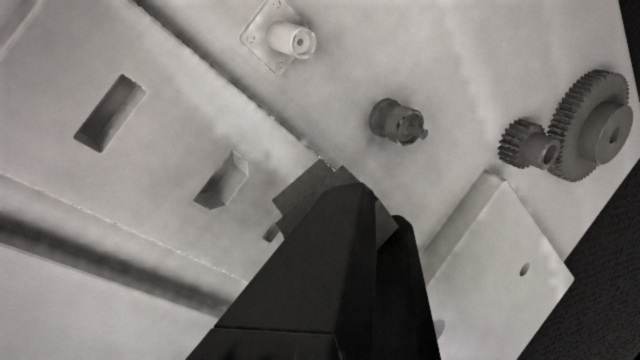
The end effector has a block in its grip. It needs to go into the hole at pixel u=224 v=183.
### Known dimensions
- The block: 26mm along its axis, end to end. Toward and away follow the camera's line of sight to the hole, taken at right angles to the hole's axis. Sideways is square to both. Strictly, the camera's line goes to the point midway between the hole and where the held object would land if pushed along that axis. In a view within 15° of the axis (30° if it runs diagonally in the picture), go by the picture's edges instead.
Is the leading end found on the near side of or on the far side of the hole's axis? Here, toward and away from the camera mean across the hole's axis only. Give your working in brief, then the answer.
Leading end at [304, 188], hole at [224, 183]
Gap along the axis ≈ 27.9 mm
Pushed straight in, it lands at [257, 152]
Its miss has a component of 3.2 px to the far side
Scale that way ≈ 2.81 px/mm
Offset = 3.2 / 2.81 = 1.1 mm
So: far side

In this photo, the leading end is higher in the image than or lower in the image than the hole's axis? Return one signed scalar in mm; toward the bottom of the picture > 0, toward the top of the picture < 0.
-13.7

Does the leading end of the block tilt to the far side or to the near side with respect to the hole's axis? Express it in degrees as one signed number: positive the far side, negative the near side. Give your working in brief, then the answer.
If it were straight, the block would be seen about 40° from end-on
It's seen about 39° from end-on
Its tail end leans 40 - 39 = 1° to the near side, so its leading end points to the far side
So: 1

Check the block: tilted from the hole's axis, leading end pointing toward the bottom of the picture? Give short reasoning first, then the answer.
Leading end at [304, 188]
10 mm back along its center line: [321, 208]
If it were straight, that would be at [325, 204]
The difference has a component of 5.5 px toward the bottom of the picture
At about 4.13 px/mm, that's 5.5 / 4.13 = 1.3 mm
Its tail end leans asin(1.3 / 10) = 7° that way, so its leading end points toward the top of the picture
So: no
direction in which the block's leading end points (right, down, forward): [-0.43, -0.47, 0.77]
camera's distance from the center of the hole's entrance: 13.7 cm
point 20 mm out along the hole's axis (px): [252, 212]
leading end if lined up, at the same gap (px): [266, 225]
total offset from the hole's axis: 13.7 mm
